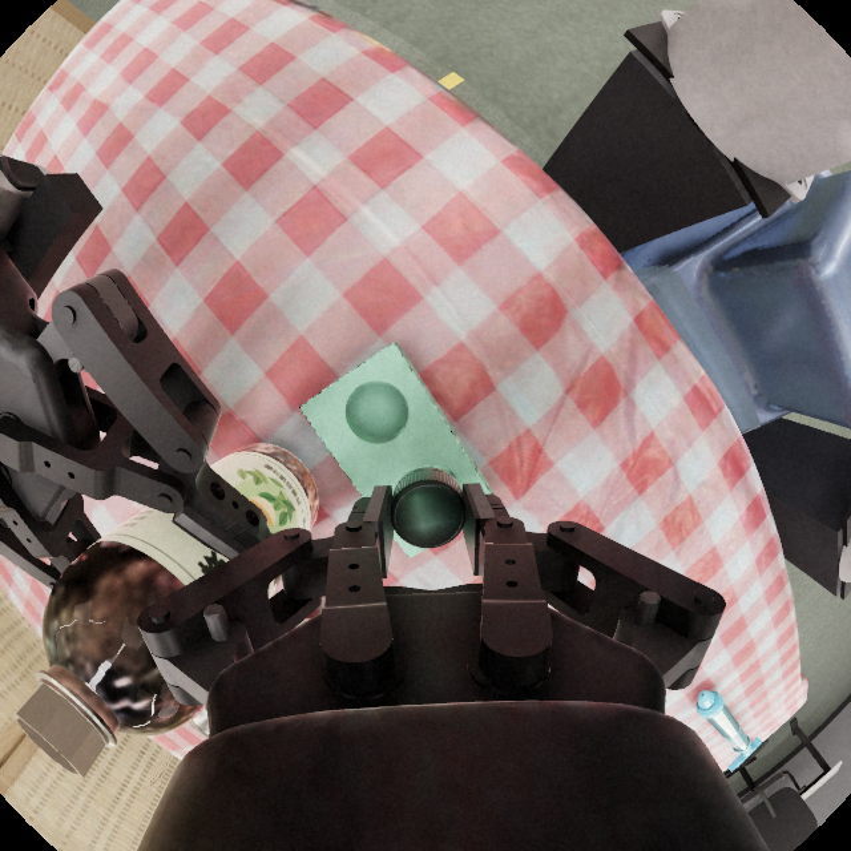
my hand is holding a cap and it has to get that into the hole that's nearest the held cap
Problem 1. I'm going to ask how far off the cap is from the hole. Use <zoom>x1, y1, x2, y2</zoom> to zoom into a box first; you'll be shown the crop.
<zoom>350, 370, 500, 520</zoom>
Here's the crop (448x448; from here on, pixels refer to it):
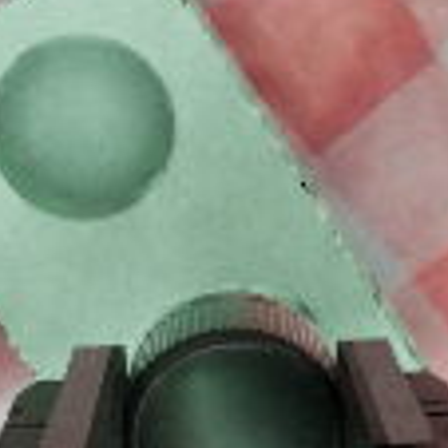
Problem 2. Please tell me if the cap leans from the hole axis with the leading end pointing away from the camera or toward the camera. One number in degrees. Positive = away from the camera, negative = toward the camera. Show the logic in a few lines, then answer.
Leading end at [232, 388]
10 mm back along its center line: [234, 416]
If it were straight, that would be at [233, 418]
The difference has a component of 1.6 px toward the camera
At about 6.73 px/mm, that's 1.6 / 6.73 = 0.2 mm
Its tail end leans asin(0.2 / 10) = 1° that way, so its leading end points away from the camera
=> 1
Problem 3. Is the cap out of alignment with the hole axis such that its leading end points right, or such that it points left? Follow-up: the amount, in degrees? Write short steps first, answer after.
Leading end at [232, 388]
10 mm back along its center line: [234, 416]
If it were straight, that would be at [233, 418]
The difference has a component of 0.9 px right
At about 7.48 px/mm, that's 0.9 / 7.48 = 0.1 mm
Its tail end leans asin(0.1 / 10) = 1° that way, so its leading end points left
=> left, 1 degree
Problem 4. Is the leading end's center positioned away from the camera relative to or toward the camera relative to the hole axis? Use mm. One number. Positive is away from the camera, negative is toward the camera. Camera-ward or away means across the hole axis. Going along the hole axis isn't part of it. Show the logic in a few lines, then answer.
Leading end at [232, 388], hole at [245, 369]
Gap along the axis ≈ 29.8 mm
Pushed straight in, it lands at [231, 317]
Its miss has a component of 51.7 px toward the camera
Scale that way ≈ 5.55 px/mm
Offset = 51.7 / 5.55 = 9.3 mm
=> -9.3
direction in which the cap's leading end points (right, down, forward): [-0.01, -0.19, 0.98]
